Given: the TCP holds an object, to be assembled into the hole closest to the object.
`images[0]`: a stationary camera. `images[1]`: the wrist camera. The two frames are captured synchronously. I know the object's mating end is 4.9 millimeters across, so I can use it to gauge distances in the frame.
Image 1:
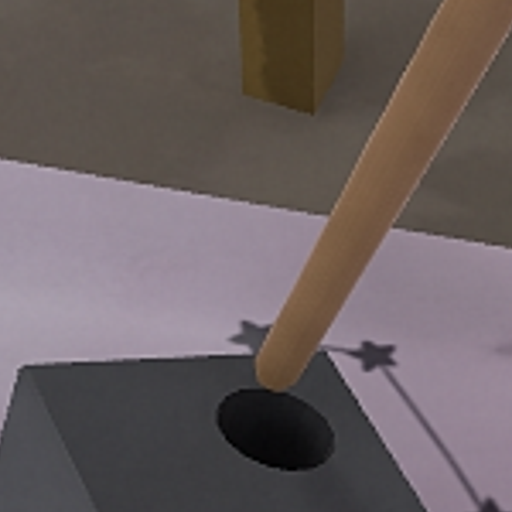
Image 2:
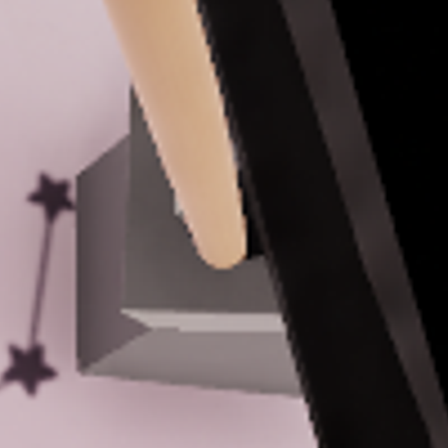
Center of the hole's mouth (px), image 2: (237, 201)
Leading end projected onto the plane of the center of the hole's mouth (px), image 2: (224, 250)
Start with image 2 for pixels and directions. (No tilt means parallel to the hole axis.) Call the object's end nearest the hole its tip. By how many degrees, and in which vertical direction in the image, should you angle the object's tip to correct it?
9.8° up
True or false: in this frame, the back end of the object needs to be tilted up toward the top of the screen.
False
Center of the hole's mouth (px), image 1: (275, 428)
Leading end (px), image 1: (271, 378)
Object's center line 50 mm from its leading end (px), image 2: (175, 82)
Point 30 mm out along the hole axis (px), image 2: (222, 169)
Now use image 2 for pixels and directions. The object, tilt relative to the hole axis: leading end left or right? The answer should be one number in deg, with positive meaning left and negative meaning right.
-1.3
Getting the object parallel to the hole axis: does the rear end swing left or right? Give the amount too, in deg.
Right, 1.3°
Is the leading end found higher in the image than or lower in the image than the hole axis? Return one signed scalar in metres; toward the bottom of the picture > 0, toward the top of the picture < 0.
0.004
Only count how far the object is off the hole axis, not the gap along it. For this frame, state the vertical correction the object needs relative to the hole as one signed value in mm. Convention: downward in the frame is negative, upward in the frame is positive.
+4 mm
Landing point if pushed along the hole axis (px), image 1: (265, 394)
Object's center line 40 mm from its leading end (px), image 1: (470, 26)
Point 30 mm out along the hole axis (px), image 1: (384, 133)
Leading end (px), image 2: (223, 248)
